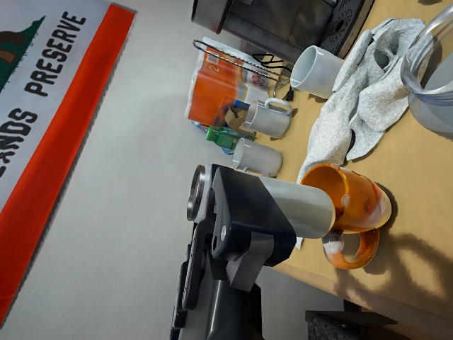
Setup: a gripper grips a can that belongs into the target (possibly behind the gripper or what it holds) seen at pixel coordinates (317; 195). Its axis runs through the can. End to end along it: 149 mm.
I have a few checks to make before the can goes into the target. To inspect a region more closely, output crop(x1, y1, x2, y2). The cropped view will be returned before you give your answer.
crop(130, 60, 410, 340)
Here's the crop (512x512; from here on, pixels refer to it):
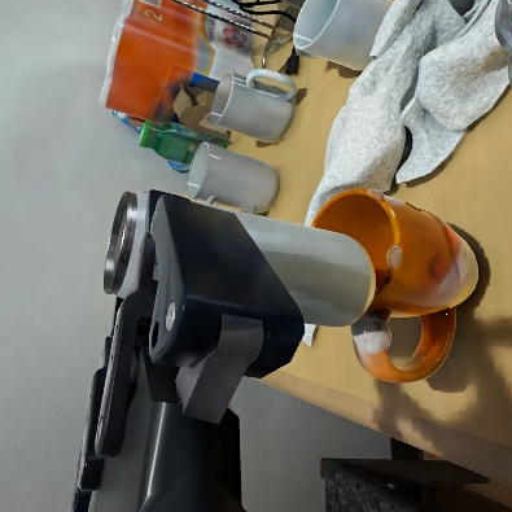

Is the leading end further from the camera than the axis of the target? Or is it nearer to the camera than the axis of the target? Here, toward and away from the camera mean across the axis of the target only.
nearer

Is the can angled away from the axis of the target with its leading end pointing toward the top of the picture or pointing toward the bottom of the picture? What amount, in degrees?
1.4 degrees up

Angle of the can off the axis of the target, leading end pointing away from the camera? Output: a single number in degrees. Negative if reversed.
+1.7

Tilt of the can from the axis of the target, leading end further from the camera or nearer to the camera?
further
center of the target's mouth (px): (343, 247)
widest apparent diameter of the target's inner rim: 113 px
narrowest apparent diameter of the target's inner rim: 84 px
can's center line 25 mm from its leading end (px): (313, 275)
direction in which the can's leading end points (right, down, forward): [0.94, 0.20, 0.28]
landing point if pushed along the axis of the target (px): (359, 283)
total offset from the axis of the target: 29.0 mm
